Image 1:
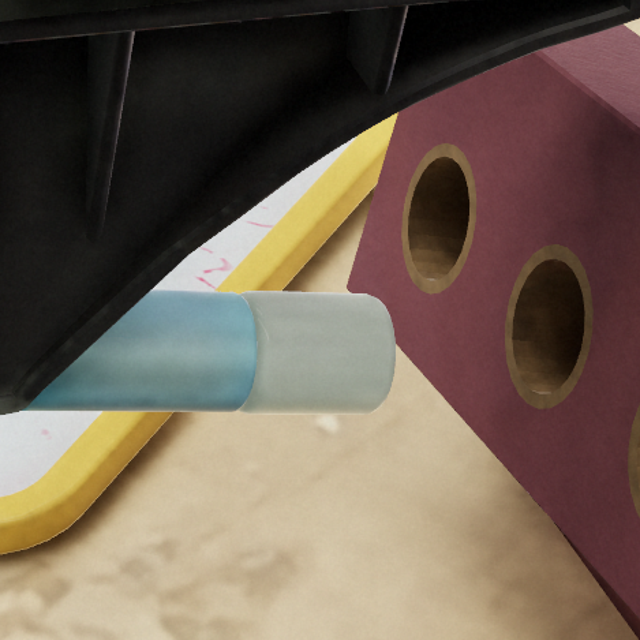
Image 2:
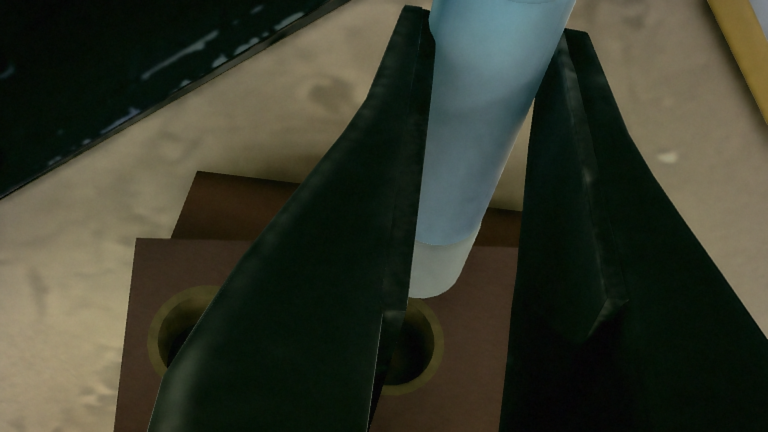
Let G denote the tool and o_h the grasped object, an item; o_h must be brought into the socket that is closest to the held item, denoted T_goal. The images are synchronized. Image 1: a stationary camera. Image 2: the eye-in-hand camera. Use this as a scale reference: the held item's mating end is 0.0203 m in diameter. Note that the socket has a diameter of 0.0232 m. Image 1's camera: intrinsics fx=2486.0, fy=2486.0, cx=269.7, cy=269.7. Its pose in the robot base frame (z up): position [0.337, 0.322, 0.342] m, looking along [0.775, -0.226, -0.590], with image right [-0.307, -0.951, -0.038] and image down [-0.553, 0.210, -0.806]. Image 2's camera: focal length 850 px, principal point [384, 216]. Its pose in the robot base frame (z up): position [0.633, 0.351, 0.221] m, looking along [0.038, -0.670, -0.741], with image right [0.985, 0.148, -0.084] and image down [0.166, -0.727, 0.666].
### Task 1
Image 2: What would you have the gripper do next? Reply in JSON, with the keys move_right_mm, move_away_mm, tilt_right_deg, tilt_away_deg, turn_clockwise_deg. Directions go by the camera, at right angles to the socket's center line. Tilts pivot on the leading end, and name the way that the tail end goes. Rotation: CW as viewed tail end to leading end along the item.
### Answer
{"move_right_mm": 0.4, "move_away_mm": -10.2, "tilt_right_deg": 1, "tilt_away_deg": -5, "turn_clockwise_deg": 0}
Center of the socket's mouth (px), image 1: [547, 326]
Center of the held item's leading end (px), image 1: [374, 354]
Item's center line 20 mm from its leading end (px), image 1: [265, 352]
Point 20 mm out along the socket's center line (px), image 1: [446, 316]
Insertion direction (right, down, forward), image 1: [0.90, 0.10, 0.42]
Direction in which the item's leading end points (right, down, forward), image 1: [0.92, 0.03, 0.38]
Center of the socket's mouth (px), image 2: [389, 340]
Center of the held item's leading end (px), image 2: [416, 261]
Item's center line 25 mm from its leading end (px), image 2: [435, 204]
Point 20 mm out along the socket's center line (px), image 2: [399, 314]
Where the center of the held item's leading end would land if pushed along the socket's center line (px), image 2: [400, 305]
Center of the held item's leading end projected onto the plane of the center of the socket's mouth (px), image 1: [523, 368]
